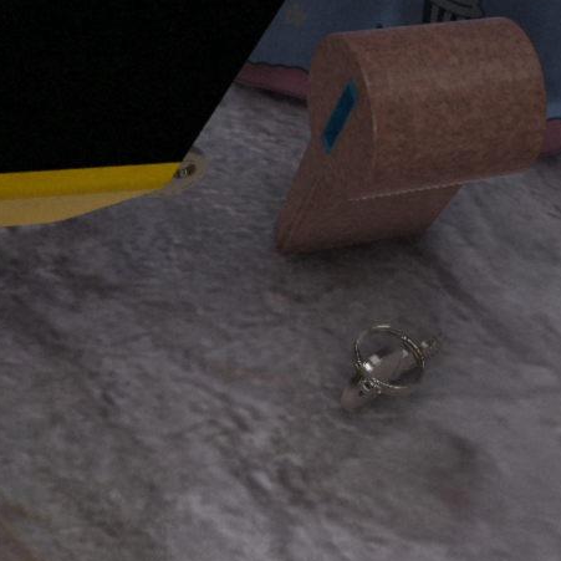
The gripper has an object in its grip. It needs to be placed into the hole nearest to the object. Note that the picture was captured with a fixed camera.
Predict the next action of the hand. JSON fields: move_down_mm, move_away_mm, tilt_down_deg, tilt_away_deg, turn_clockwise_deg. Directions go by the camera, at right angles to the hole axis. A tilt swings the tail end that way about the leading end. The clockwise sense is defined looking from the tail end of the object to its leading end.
{"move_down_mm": -4.4, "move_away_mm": -3.8, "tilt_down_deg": -8, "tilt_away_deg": -13, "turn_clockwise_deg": 4}

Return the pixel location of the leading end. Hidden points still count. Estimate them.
[205, 159]

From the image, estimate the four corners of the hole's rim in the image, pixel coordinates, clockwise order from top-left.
[347, 83], [354, 102], [330, 149], [323, 132]

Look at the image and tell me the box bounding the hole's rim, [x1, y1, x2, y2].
[323, 83, 354, 149]

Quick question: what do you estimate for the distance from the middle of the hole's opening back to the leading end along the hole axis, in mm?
25.0

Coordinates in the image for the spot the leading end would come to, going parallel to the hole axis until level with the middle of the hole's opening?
[334, 142]

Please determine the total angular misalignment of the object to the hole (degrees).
15
